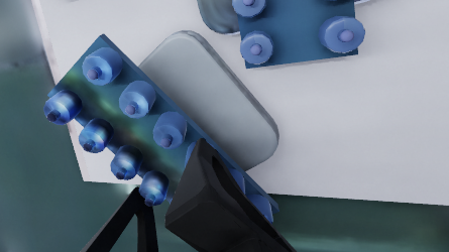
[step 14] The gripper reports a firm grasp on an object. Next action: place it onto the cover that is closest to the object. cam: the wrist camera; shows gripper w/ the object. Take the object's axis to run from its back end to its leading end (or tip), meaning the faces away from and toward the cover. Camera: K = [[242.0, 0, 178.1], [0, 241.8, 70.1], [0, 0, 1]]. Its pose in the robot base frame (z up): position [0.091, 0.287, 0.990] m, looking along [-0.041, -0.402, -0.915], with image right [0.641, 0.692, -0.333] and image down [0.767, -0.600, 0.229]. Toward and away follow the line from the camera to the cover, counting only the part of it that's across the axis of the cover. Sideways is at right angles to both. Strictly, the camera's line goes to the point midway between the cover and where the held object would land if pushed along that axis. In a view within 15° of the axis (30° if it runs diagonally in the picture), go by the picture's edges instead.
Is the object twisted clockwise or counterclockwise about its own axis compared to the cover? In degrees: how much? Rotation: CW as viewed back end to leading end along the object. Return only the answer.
Clockwise, 1°
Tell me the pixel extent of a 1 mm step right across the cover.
1.3
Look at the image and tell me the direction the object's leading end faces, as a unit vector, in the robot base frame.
[-0.22, -0.01, -0.98]
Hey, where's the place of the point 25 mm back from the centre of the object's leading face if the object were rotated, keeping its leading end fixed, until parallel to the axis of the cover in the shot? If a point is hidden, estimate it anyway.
(150, 169)
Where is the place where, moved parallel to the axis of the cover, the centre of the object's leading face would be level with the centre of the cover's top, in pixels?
(177, 132)
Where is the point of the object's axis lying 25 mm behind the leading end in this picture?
(157, 175)
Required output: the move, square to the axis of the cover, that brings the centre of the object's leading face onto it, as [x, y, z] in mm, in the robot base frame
[-3.3, 3.5, 0.0]
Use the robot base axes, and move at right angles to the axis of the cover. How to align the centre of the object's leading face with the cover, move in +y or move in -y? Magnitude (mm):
+y, 3 mm
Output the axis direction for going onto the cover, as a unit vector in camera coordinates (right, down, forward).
[0.33, -0.23, 0.91]
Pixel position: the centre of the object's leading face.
(166, 148)
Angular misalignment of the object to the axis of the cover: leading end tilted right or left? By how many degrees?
Left, 12°
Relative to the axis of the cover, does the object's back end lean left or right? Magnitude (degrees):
Right, 12°
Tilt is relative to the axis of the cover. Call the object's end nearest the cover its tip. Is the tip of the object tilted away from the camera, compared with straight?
No
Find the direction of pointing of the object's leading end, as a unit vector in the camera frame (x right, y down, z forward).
[0.18, -0.39, 0.90]
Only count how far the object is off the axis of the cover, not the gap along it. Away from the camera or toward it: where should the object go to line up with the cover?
Toward it
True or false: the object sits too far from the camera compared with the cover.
True
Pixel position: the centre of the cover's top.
(178, 126)
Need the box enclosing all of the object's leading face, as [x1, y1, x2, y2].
[52, 32, 277, 232]
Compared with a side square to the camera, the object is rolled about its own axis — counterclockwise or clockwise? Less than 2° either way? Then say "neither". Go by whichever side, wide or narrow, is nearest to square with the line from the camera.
Clockwise
